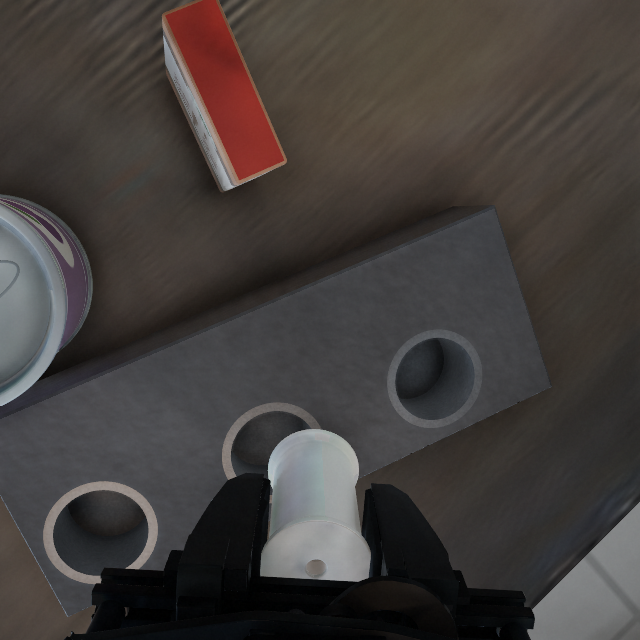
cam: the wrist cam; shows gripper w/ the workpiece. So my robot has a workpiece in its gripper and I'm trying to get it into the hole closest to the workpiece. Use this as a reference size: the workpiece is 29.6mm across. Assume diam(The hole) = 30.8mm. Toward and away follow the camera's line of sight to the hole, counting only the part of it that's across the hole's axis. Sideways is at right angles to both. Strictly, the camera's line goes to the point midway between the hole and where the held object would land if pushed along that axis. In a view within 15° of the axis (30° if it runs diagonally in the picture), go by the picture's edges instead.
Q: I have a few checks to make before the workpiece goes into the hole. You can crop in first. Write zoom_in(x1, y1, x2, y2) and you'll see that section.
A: zoom_in(200, 390, 430, 620)
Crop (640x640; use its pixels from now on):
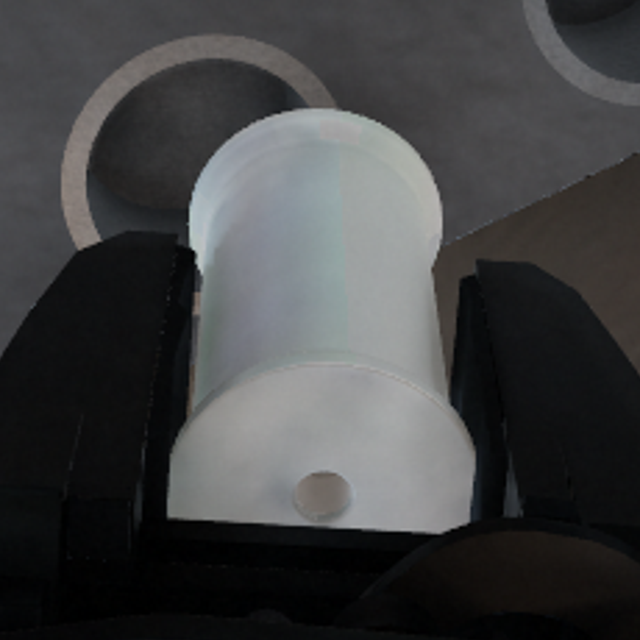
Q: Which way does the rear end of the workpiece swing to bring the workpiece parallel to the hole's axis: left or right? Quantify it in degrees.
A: right, 14°
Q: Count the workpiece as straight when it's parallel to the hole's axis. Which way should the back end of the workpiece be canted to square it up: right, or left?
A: It should be canted right.
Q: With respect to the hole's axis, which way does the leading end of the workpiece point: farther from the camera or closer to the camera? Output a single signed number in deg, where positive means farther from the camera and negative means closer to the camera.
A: -5
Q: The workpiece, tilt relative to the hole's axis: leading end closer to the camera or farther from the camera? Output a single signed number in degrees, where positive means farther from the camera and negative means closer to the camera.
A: -5
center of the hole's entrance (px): [208, 176]
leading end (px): [315, 219]
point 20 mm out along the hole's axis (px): [233, 237]
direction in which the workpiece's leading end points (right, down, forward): [-0.03, -0.32, 0.95]
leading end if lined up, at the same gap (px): [231, 232]
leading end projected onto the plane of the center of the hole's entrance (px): [285, 164]
